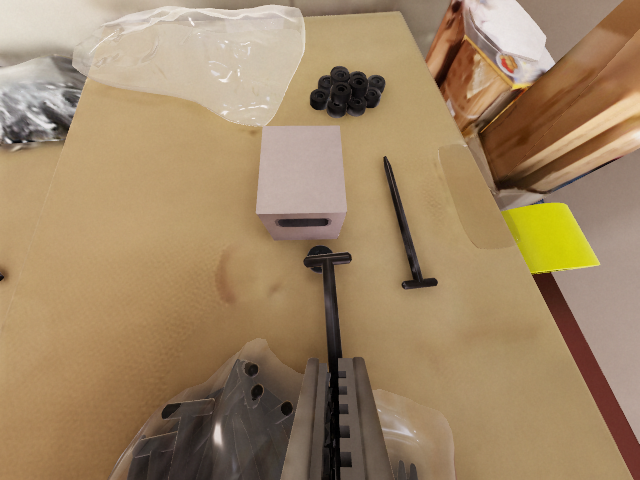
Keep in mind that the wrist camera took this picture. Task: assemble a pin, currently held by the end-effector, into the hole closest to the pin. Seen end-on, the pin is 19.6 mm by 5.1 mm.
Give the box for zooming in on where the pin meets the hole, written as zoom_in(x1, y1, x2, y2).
zoom_in(160, 160, 480, 480)
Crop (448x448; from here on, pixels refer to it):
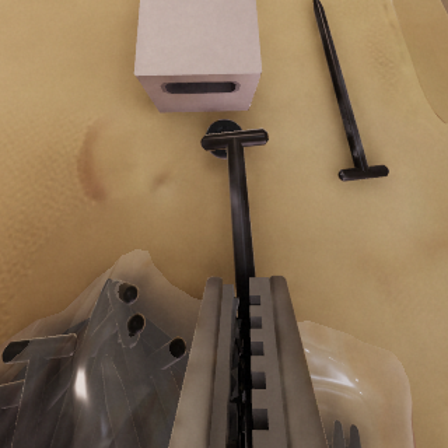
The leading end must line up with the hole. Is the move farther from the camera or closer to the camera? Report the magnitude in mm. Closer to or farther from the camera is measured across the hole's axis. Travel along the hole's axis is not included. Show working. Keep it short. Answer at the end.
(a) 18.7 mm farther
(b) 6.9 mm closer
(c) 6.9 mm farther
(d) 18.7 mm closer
Leading end at (233, 132), hole at (201, 88)
Gap along the axis ≈ 17.4 mm
Pushed straight in, it lands at (231, 78)
Its miss has a component of 8.8 px closer to the camera
Scale that way ≈ 1.27 px/mm
Offset = 8.8 / 1.27 = 6.9 mm
Final answer: c
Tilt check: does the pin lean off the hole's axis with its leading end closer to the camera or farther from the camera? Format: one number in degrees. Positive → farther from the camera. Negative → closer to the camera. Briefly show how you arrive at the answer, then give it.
If it were straight, the pin would be seen about 76° from end-on
It's seen about 71° from end-on
Its tail end leans 76 - 71 = 5° closer to the camera, so its leading end points farther from the camera
Final answer: 5
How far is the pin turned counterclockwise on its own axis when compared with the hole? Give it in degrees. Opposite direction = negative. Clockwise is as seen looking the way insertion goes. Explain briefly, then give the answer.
Across its leading end, its midline runs from (201, 135) to (267, 128)
Matched to the hole, that would run from (200, 134) to (266, 130)
So it's rolled about 10° counterclockwise
Final answer: 10
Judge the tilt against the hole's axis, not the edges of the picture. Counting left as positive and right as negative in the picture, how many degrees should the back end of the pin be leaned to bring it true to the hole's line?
2°
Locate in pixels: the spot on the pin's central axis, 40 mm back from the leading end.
(246, 292)
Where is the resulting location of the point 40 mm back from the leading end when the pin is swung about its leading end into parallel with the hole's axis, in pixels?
(240, 289)
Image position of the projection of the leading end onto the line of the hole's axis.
(201, 138)
